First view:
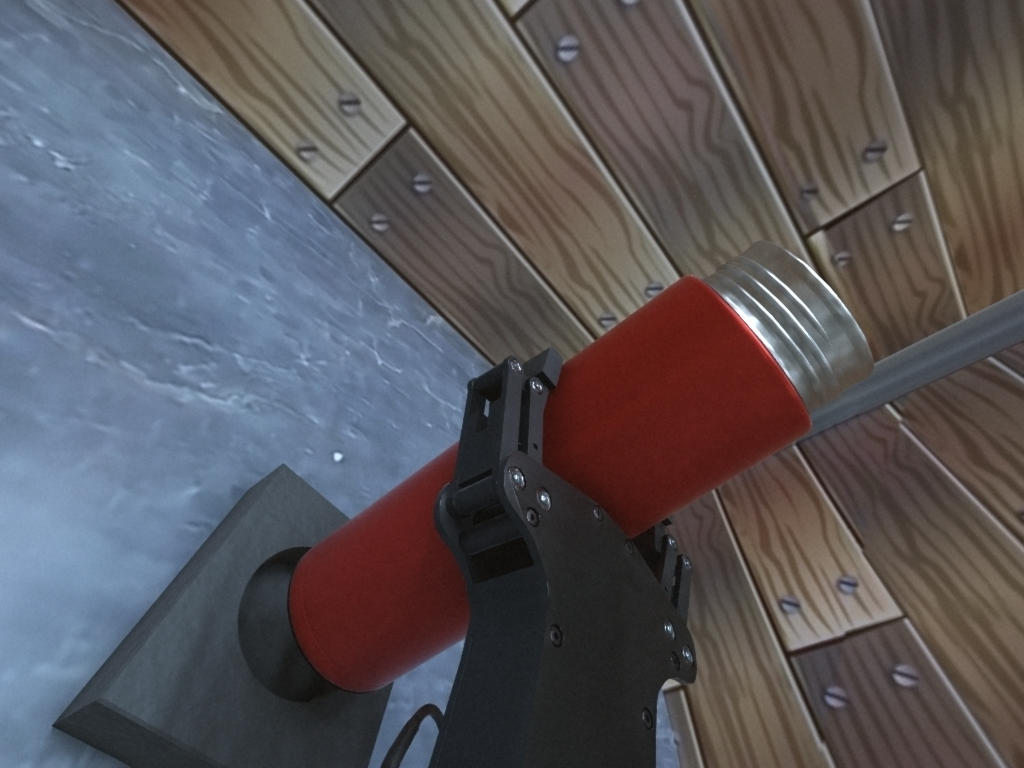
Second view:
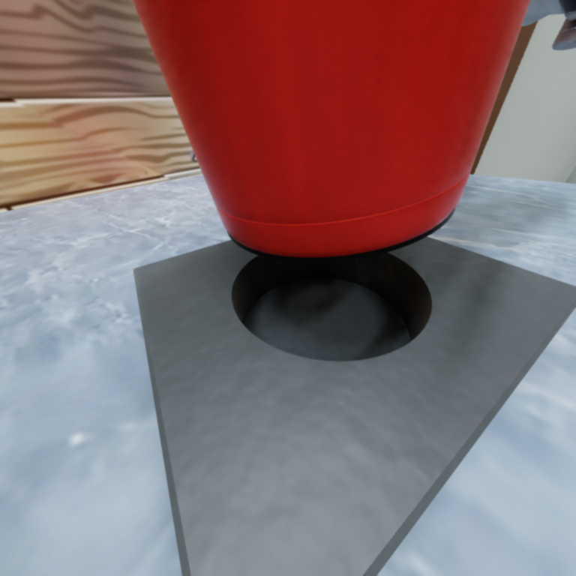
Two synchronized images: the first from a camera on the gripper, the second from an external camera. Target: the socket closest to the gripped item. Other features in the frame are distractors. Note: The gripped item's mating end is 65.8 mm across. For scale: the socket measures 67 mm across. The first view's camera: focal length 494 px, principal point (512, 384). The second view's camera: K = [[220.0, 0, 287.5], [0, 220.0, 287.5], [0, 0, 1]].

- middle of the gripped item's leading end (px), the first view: (351, 612)
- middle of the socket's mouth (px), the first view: (310, 617)
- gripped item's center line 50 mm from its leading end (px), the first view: (435, 555)
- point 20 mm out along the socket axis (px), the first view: (337, 603)
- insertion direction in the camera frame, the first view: [-0.77, 0.51, 0.38]
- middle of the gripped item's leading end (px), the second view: (329, 200)
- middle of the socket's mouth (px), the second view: (325, 279)
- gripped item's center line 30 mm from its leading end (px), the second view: (322, 65)
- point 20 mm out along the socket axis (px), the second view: (329, 226)
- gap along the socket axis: 26 mm
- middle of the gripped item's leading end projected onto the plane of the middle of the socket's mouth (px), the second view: (324, 270)
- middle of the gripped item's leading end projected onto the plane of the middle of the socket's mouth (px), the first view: (314, 631)
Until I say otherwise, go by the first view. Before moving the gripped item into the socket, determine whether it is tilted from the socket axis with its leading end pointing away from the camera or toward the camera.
toward
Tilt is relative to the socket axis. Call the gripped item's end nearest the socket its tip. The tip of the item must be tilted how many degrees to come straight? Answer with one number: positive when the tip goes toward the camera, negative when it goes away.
-7°
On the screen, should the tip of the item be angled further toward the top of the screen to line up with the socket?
Yes
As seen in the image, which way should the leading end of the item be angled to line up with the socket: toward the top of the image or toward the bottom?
top
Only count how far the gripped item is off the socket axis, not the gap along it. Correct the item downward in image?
No
